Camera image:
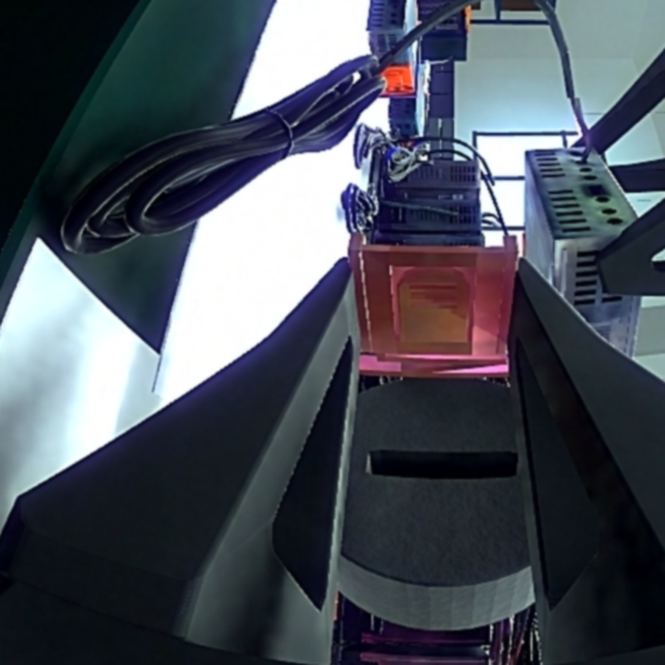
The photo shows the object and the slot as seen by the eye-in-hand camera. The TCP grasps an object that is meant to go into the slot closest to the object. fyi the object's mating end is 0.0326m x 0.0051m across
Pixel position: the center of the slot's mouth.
(443, 465)
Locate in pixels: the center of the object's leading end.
(434, 370)
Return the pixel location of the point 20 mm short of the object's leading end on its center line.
(434, 307)
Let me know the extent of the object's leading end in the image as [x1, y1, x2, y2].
[355, 359, 514, 377]
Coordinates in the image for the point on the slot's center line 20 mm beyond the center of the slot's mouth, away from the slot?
(444, 412)
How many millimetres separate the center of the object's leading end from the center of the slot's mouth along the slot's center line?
33.3 mm
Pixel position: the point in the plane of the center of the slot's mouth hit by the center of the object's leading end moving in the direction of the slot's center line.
(435, 465)
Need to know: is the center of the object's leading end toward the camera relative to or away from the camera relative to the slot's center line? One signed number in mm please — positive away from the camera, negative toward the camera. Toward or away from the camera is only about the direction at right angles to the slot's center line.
-0.2
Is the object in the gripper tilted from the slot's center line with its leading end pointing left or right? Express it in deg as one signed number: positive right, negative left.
0
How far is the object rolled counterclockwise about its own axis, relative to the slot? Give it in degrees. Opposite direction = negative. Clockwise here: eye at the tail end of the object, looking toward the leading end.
0
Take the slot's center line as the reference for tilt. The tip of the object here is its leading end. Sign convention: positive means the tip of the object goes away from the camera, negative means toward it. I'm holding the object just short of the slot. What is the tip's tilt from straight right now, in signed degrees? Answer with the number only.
11
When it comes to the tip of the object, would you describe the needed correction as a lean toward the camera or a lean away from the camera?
Toward
